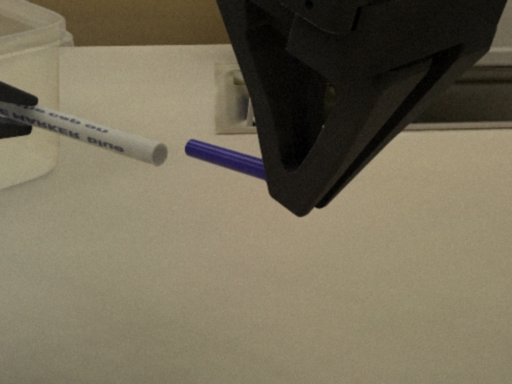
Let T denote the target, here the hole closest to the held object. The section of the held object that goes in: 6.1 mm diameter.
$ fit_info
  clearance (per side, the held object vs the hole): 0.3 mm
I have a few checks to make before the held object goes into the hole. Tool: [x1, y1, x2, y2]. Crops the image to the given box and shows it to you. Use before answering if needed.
[130, 70, 270, 210]
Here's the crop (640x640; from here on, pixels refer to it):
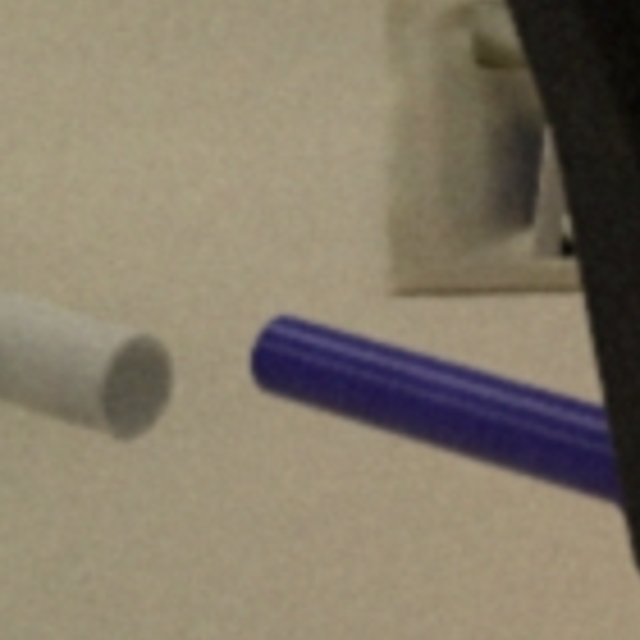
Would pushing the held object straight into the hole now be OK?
No. Swing the held object's rear end 3° further from the camera, pivoting on its leading end. Move the held object 6 mm toward the bottom of the picture and 3 mm further from the camera. Then guide it straight in.
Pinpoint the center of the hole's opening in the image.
[134, 388]
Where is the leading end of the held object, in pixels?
[280, 355]
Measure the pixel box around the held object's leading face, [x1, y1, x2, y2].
[250, 315, 309, 395]
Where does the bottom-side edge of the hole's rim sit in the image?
[121, 431]
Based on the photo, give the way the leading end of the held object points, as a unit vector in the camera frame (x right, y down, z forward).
[-0.73, -0.23, 0.64]
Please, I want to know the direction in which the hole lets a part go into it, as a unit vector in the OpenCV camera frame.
[-0.76, -0.24, 0.60]
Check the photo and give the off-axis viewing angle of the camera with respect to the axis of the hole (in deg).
48°
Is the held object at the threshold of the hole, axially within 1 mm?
No
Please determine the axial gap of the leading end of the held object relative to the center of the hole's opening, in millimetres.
15 mm
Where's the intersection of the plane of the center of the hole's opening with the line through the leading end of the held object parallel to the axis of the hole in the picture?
[132, 310]
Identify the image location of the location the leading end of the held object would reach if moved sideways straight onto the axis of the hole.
[281, 434]
